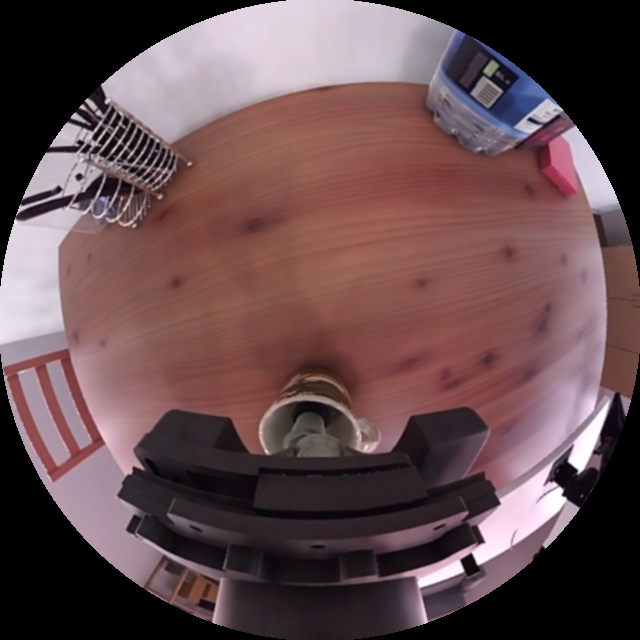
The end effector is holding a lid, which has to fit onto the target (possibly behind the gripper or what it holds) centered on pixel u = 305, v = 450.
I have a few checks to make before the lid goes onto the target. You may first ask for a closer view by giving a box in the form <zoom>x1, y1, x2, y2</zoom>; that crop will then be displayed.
<zoom>250, 380, 380, 510</zoom>
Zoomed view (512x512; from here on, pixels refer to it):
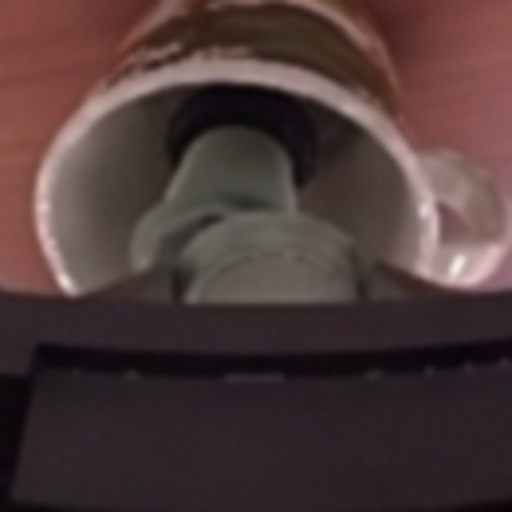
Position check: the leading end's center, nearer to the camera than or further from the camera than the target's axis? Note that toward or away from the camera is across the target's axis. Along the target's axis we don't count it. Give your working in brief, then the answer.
Leading end at (271, 295), target at (219, 276)
Gap along the axis ≈ 7.9 mm
Pushed straight on, it lands at (274, 268)
Its miss has a component of 14.5 px nearer to the camera
Scale that way ≈ 3.88 px/mm
Offset = 14.5 / 3.88 = 3.7 mm
Answer: Nearer
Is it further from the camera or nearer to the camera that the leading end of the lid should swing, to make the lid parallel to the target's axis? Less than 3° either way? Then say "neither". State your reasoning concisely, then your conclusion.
Leading end at (271, 295)
10 mm back along its center line: (272, 325)
If it were straight, that would be at (268, 332)
The difference has a component of 6.7 px nearer to the camera
At about 4.03 px/mm, that's 6.7 / 4.03 = 1.7 mm
Its back end leans asin(1.7 / 10) = 10° that way, so its leading end points further from the camera
Answer: Nearer
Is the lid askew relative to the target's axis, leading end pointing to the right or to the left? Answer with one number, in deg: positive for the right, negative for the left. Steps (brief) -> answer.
Leading end at (271, 295)
10 mm back along its center line: (272, 325)
If it were straight, that would be at (268, 332)
The difference has a component of 2.8 px to the right
At about 5.98 px/mm, that's 2.8 / 5.98 = 0.5 mm
Its back end leans asin(0.5 / 10) = 3° that way, so its leading end points to the left
Answer: -3
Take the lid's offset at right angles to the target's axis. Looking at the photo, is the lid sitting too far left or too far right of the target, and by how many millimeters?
Too far right, 9.8 mm
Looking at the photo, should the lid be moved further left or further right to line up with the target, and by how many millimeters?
Further left, 9.8 mm
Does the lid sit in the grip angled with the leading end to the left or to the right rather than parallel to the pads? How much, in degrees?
Hard to tell from this view: somewhere between 23° left and 36° right. I'd look again from closer, or from another side.
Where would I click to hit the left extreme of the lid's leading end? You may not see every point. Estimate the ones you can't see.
(170, 284)
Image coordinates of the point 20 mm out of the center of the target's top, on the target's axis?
(207, 348)
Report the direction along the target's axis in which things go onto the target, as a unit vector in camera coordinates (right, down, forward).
[0.05, -0.12, 0.99]
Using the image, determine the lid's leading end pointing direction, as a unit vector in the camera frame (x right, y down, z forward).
[-0.02, 0.05, 1.00]
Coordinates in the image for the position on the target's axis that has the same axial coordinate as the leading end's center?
(215, 303)
